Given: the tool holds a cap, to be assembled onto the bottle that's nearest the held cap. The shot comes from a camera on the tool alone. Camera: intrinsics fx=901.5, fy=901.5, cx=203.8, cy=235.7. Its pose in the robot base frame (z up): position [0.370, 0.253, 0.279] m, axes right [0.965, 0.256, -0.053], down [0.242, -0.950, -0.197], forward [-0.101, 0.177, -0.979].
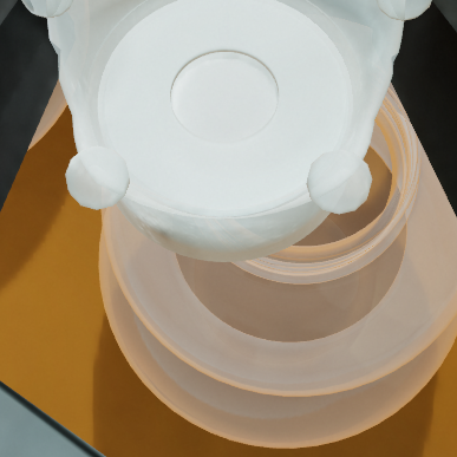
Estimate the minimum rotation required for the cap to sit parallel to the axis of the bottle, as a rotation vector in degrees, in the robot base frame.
[10, 2, 0]
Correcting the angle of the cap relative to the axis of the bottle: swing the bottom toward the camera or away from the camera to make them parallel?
Away
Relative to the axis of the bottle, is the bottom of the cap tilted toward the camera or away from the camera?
Toward
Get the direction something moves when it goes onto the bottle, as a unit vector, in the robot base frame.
[0.00, 0.00, -1.00]
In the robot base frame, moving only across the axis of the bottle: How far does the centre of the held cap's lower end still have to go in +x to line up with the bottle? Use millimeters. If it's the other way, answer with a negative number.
11.1
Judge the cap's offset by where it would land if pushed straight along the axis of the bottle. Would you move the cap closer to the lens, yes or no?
No
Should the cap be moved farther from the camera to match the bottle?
Yes
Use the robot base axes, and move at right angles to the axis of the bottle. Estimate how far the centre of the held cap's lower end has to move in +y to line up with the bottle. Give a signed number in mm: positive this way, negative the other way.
4.2
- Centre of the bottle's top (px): [301, 144]
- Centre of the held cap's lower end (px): [226, 144]
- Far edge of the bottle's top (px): [305, 34]
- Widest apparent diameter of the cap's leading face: 252 px
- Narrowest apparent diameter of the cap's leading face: 225 px
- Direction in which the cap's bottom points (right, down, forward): [0.04, 0.36, 0.93]
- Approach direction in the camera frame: [0.05, 0.20, 0.98]
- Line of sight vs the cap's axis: 27.2°
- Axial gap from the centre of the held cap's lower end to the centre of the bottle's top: 4.9 mm
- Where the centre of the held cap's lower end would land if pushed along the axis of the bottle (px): [227, 153]
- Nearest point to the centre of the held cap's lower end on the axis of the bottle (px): [303, 134]
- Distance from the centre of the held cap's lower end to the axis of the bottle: 11.9 mm
